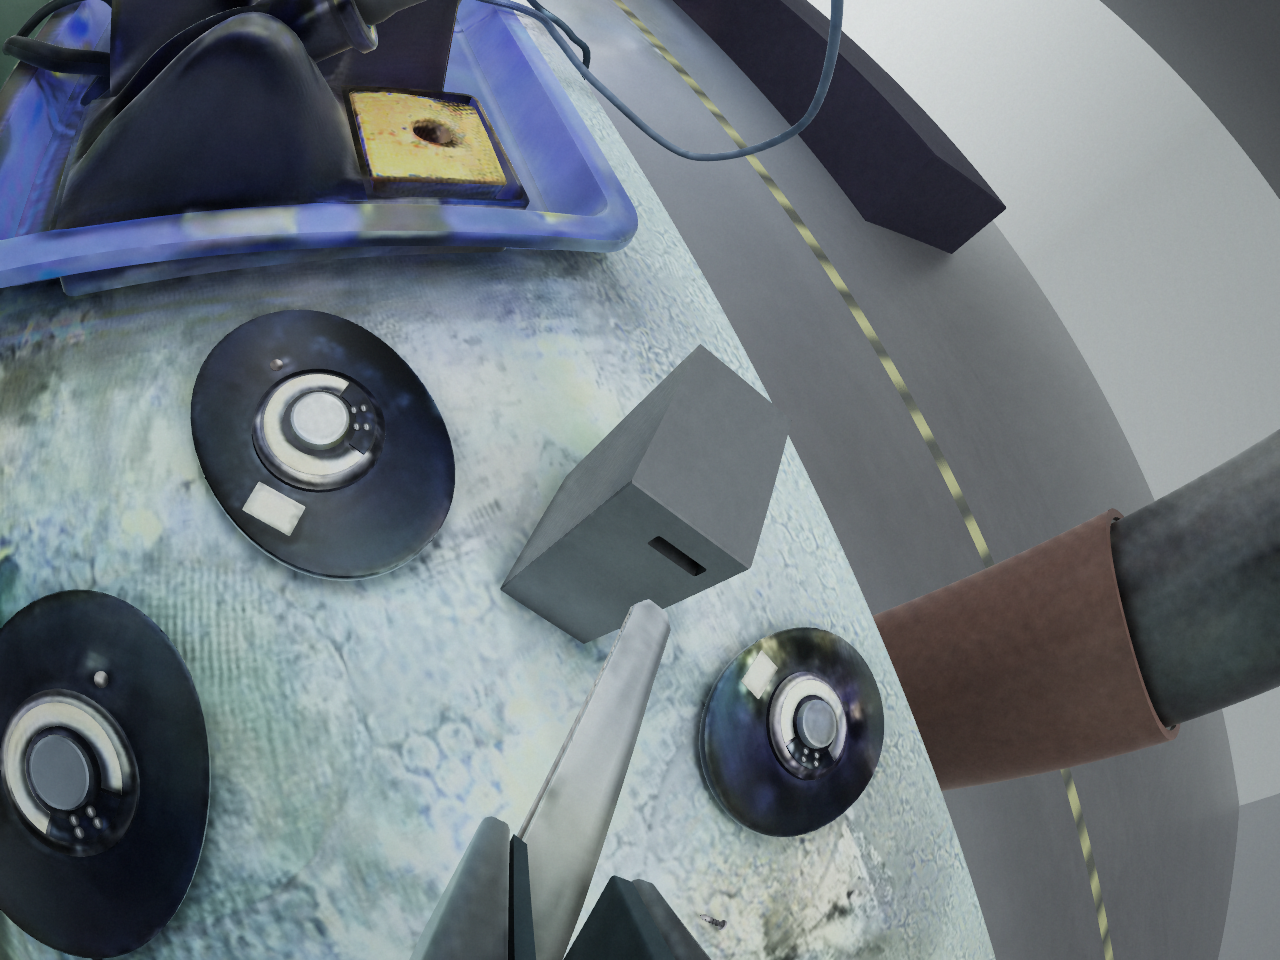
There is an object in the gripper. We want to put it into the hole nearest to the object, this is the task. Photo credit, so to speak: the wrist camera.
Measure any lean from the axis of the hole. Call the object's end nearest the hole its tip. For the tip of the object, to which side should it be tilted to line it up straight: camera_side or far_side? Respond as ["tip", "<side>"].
["tip", "camera_side"]
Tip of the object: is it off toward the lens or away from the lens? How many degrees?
Away from the lens, 12°
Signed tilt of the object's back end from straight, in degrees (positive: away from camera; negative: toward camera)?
-12°
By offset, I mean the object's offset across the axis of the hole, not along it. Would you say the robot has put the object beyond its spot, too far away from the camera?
No
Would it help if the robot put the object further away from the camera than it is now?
Yes
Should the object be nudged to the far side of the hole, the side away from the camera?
Yes
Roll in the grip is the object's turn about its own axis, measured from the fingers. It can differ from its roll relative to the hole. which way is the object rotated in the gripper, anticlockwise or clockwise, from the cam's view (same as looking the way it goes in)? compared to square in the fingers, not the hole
clockwise
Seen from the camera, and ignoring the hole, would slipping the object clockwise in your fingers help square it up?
No
